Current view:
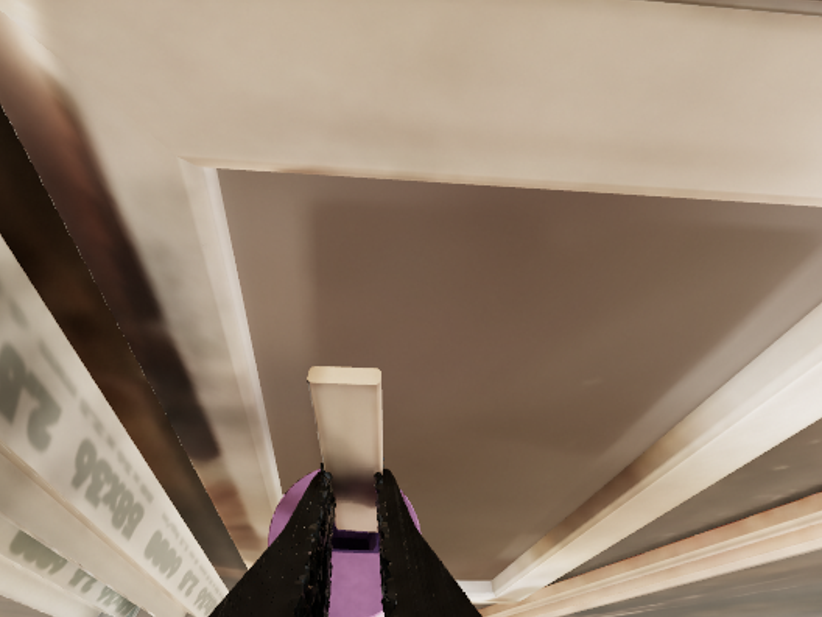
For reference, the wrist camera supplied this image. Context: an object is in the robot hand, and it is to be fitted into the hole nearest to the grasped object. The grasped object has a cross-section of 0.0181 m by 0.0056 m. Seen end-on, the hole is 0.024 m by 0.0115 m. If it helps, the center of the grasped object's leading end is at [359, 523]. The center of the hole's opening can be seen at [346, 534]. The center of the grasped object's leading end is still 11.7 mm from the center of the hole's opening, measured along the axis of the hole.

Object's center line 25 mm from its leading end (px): [356, 489]
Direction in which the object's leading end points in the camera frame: [0.04, 0.71, 0.70]
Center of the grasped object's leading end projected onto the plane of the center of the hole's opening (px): [356, 533]
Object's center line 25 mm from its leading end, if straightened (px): [367, 497]
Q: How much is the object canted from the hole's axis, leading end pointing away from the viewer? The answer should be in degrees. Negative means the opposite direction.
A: -4
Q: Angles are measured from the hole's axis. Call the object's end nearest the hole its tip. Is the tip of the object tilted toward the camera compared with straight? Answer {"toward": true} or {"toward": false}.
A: {"toward": true}
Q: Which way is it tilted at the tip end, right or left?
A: right
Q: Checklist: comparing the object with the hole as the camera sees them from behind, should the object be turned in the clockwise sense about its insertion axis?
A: No
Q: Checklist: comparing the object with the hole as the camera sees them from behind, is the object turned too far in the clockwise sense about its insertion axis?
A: Yes
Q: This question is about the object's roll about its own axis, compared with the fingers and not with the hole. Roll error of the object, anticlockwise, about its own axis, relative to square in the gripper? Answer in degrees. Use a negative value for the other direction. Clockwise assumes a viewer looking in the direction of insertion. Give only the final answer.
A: -6
